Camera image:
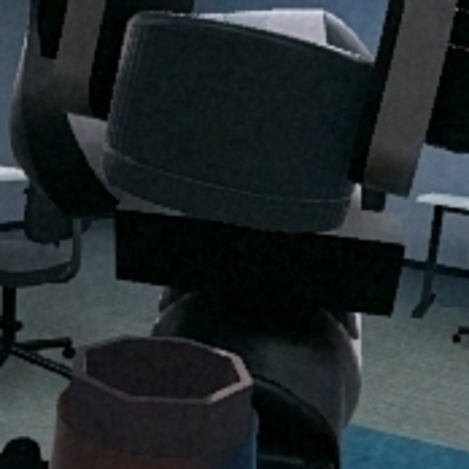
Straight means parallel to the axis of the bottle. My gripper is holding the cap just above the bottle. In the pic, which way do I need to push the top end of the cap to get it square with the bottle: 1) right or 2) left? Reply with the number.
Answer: 2
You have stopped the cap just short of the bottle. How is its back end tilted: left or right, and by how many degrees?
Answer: Right, 7°
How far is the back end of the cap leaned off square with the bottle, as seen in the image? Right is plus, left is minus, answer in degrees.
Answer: 7°
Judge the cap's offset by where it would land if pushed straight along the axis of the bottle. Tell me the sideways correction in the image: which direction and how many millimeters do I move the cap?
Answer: Left, 6.0 mm
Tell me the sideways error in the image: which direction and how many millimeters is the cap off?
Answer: Right, 6.0 mm
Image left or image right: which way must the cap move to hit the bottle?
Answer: Image left
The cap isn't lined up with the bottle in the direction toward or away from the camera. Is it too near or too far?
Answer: Too near
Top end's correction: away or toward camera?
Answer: away
